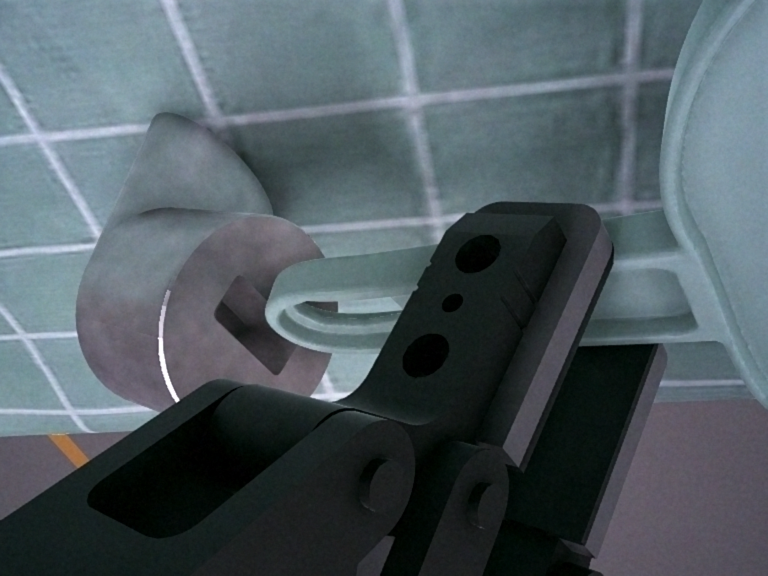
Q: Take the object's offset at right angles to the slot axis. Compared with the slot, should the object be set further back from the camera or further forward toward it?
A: Further forward
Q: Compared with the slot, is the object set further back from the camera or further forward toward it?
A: Further back
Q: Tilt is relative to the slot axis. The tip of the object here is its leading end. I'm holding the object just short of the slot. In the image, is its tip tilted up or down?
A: Down
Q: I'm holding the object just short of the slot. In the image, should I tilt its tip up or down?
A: Up
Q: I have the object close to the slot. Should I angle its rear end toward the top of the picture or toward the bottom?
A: Bottom
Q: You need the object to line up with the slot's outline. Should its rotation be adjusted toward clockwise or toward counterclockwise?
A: It should be adjusted toward clockwise.
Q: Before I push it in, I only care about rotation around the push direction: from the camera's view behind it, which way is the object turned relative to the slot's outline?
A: Counterclockwise
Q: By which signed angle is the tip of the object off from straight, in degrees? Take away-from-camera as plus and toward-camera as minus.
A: -7°
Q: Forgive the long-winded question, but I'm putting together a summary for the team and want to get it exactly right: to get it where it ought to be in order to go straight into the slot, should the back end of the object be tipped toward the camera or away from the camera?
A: Toward
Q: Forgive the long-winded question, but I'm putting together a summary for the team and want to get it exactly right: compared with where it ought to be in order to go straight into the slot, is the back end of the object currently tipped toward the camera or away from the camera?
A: Away
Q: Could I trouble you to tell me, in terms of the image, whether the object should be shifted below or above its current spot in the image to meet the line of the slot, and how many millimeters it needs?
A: Below, 3 mm
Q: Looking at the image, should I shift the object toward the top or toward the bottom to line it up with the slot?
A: Shift it toward the bottom of the image.
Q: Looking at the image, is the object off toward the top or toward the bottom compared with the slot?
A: It's off toward the top of the image.
